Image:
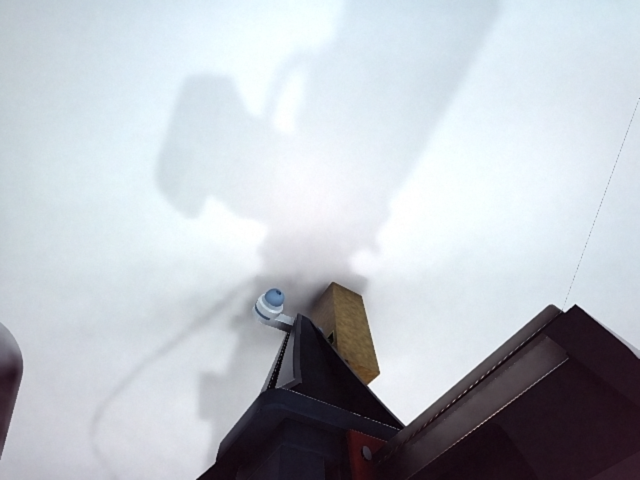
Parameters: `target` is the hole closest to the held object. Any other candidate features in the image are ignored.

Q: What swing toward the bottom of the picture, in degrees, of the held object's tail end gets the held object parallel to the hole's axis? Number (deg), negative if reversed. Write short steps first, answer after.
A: Leading end at [320, 336]
30 mm back along its center line: [273, 317]
If it were straight, that would be at [273, 316]
The difference has a component of 0.8 px toward the bottom of the picture
At about 1.97 px/mm, that's 0.8 / 1.97 = 0.4 mm
Its tail end leans asin(0.4 / 30) = 1° that way, so its leading end points toward the top of the picture
So: -1

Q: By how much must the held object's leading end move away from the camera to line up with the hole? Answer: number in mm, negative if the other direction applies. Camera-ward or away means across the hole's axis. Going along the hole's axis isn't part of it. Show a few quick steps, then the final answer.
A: Leading end at [320, 336], hole at [330, 340]
Gap along the axis ≈ 7.6 mm
Pushed straight in, it lands at [331, 341]
Its miss has a component of 1.5 px nearer to the camera
Scale that way ≈ 0.76 px/mm
Offset = 1.5 / 0.76 = 2.0 mm
So: +2.0

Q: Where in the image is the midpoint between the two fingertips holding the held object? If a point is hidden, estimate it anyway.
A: [303, 324]

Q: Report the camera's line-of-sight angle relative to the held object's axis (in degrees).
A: 63°

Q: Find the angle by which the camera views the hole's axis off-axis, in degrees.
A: 64°

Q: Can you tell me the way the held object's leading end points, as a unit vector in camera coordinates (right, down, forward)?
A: [0.84, 0.46, 0.30]
